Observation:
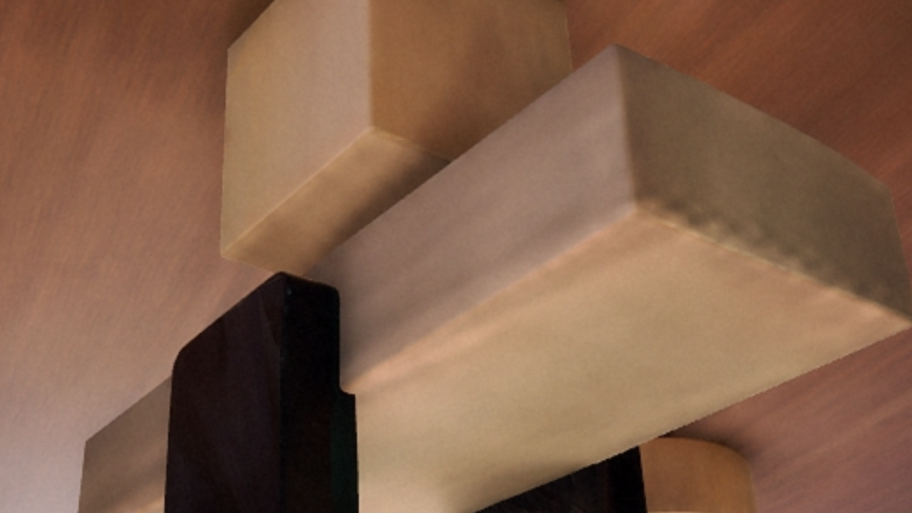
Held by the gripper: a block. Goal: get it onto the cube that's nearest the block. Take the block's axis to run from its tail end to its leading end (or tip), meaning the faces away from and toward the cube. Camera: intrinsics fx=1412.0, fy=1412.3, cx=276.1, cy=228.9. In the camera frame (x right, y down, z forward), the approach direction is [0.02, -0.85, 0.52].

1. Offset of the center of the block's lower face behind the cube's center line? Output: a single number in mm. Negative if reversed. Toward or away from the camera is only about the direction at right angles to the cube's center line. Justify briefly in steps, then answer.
Leading end at [409, 322], cube at [400, 238]
Gap along the axis ≈ 11.4 mm
Pushed straight on, it lands at [405, 225]
Its miss has a component of 12.6 px toward the viewer
Scale that way ≈ 4.97 px/mm
Offset = 12.6 / 4.97 = 2.5 mm
Final answer: -2.5
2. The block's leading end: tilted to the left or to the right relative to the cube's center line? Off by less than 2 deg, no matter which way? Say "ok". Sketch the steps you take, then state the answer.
Leading end at [409, 322]
10 mm back along its center line: [411, 416]
If it were straight, that would be at [412, 415]
The difference has a component of 1.0 px to the left
At about 10.46 px/mm, that's 1.0 / 10.46 = 0.1 mm
Its tail end leans asin(0.1 / 10) = 1° that way, so its leading end points to the right
Final answer: ok
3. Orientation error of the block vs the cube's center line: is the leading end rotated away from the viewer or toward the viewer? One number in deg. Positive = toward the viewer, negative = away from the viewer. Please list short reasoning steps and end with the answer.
Leading end at [409, 322]
10 mm back along its center line: [411, 416]
If it were straight, that would be at [412, 415]
The difference has a component of 0.6 px away from the viewer
At about 4.27 px/mm, that's 0.6 / 4.27 = 0.1 mm
Its tail end leans asin(0.1 / 10) = 1° that way, so its leading end points toward the viewer
Final answer: 1
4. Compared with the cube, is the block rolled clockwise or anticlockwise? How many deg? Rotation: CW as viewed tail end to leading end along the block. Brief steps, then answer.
Across its leading end, its midline runs from [284, 283] to [523, 359]
Matched to the cube, that would run from [285, 282] to [522, 359]
So it's rolled about 1° anticlockwise
Final answer: 1 deg anticlockwise
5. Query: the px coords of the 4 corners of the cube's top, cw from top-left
[212, 258], [370, 126], [598, 217], [424, 327]
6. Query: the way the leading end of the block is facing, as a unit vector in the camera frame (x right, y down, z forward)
[0.03, -0.86, 0.51]
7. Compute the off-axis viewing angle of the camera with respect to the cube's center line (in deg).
59
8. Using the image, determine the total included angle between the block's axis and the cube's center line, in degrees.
1
